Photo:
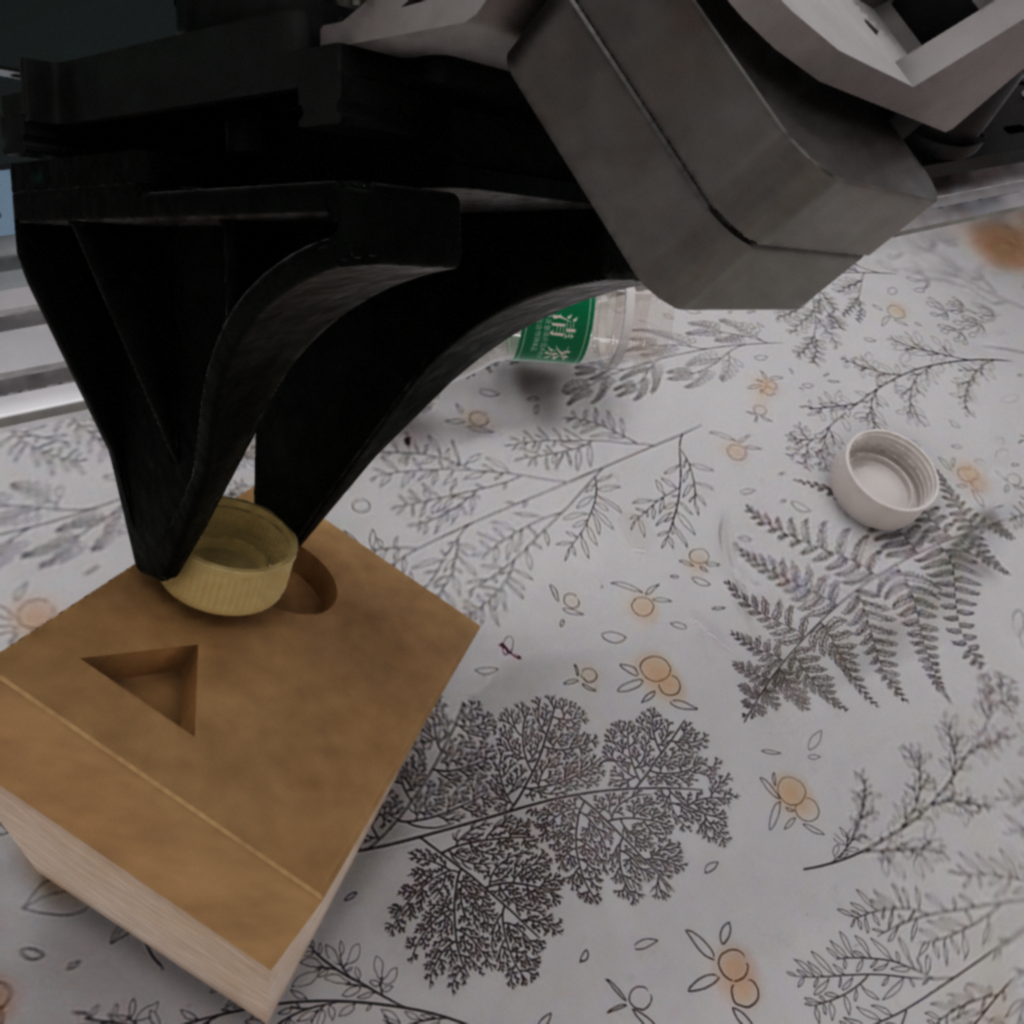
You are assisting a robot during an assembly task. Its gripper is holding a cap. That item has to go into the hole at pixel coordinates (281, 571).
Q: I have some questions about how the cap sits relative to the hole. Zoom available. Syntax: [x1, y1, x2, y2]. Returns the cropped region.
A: [0, 350, 450, 800]
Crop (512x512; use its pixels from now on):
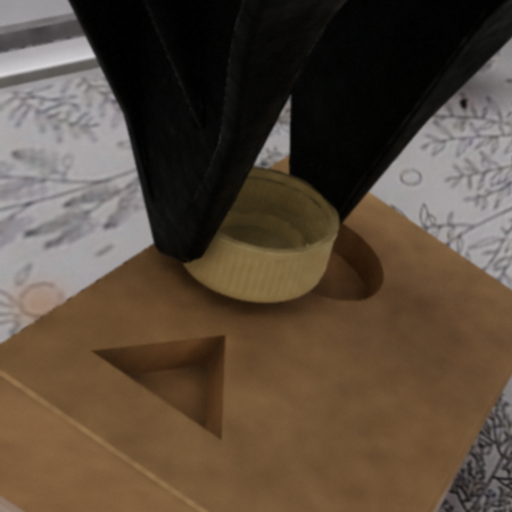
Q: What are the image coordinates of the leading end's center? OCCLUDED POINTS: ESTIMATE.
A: (251, 260)
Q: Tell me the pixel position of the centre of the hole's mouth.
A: (320, 251)
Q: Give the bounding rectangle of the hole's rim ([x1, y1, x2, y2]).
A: [253, 206, 383, 300]
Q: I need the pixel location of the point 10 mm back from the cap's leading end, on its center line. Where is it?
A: (261, 221)
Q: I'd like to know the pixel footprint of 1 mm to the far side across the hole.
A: 2.4
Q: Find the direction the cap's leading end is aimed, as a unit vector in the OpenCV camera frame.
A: [-0.34, 0.82, 0.46]
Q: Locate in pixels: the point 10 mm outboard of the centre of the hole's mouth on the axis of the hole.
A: (339, 219)
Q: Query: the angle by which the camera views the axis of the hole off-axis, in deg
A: 57.6
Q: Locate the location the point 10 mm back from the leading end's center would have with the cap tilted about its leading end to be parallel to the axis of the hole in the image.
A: (271, 224)
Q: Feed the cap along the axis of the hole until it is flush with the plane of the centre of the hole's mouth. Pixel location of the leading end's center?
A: (241, 277)
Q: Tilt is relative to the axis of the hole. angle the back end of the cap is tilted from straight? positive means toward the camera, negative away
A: +3.0°
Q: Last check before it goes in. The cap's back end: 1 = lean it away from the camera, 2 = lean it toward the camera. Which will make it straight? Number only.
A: 1
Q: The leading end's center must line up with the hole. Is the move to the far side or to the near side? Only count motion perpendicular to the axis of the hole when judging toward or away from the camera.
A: far side
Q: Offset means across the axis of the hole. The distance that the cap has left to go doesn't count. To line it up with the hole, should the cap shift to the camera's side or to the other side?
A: the other side
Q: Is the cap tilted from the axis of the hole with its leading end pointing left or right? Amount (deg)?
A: 11.6 deg right
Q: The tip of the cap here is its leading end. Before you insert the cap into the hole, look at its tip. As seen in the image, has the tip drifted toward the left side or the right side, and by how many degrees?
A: The right side, 11.6 degrees
